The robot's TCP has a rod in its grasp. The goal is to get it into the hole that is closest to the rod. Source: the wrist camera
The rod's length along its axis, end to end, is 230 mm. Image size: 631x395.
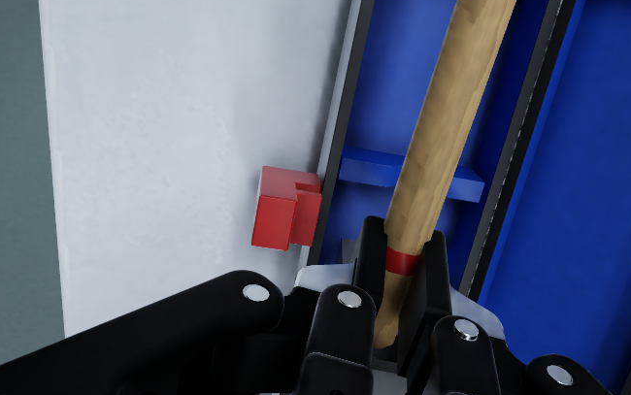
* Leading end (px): [370, 336]
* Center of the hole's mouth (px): [387, 345]
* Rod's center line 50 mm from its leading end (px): [427, 169]
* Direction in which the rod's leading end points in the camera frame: [-0.27, 0.91, 0.32]
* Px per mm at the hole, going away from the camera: 1.9
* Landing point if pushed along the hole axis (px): [369, 340]
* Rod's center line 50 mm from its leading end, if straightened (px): [417, 167]
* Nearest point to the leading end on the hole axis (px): [388, 342]

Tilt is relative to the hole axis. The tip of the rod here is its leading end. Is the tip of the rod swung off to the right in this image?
No.

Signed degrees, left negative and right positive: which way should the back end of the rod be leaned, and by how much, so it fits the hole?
-3°

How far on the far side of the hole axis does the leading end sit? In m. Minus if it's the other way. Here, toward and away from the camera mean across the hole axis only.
0.0001

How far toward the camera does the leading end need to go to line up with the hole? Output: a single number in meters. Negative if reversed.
0.0001

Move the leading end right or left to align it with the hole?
Right

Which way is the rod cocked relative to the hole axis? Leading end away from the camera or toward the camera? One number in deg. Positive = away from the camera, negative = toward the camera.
-1
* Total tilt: 3 deg
